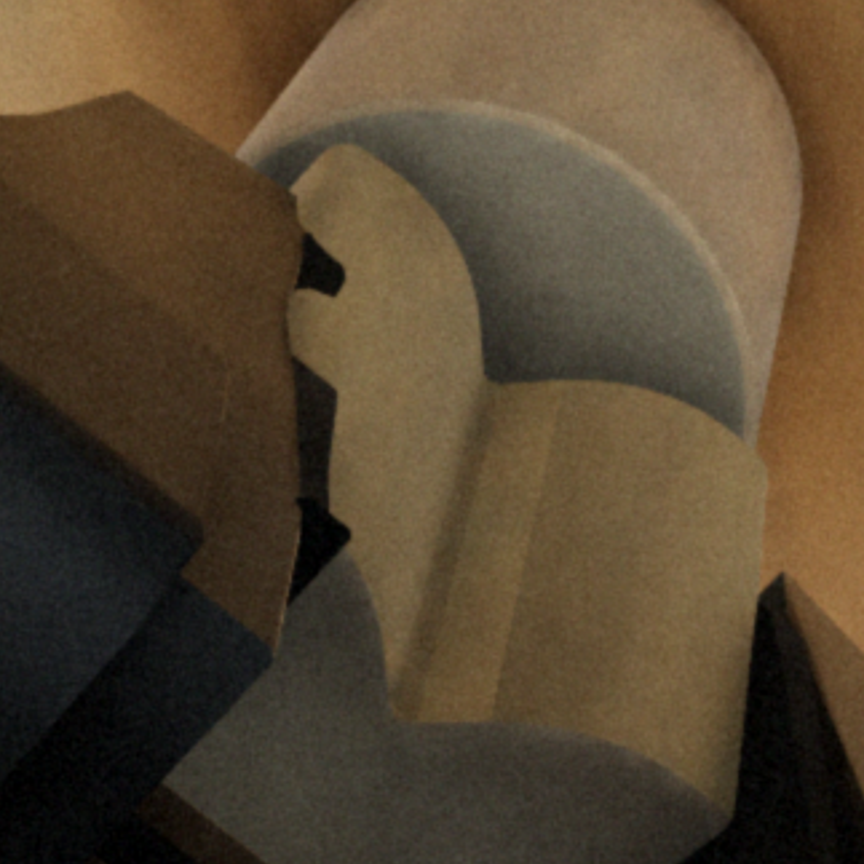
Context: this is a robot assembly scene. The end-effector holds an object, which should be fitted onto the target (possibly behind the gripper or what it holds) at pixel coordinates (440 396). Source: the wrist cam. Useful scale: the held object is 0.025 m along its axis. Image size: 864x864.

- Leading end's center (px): (392, 479)
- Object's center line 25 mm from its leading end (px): (283, 824)
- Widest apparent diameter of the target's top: 623 px
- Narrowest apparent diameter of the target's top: 554 px
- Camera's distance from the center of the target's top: 12.3 cm
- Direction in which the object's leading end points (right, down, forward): [0.23, -0.49, 0.84]
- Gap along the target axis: 5.8 mm
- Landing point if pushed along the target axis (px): (417, 424)
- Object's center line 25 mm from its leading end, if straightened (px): (252, 777)
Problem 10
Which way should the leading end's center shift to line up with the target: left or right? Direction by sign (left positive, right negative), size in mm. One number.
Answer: -0.4
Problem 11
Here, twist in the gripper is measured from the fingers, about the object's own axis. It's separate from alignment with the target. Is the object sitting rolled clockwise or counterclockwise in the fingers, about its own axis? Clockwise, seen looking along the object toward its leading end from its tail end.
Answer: Counterclockwise
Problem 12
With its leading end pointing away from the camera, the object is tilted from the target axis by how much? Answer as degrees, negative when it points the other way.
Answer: -3
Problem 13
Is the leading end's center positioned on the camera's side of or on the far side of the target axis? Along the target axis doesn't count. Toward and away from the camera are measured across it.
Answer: Far side
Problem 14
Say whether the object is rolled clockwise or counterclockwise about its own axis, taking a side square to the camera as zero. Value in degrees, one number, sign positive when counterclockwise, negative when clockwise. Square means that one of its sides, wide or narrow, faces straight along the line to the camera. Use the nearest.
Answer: -23
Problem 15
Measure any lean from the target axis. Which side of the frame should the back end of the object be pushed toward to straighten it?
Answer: Left
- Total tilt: 5°
